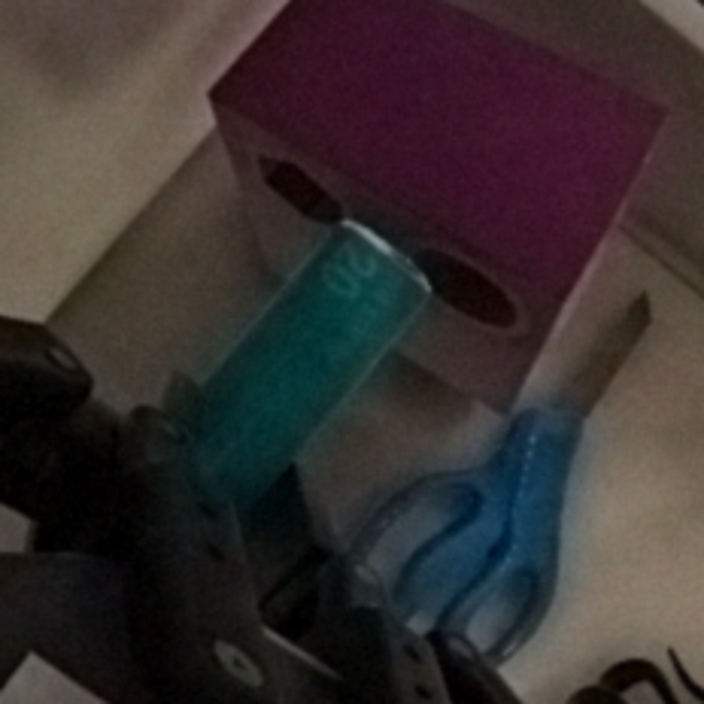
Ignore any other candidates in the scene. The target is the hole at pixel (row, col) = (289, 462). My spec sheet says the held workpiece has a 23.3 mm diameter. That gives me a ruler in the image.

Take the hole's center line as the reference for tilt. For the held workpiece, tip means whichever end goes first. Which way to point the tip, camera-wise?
Away from the camera.
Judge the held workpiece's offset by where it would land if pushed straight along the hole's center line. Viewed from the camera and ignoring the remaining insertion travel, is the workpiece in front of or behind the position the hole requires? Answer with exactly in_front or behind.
in_front
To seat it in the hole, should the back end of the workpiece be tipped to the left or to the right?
right
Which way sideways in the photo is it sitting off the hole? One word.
left
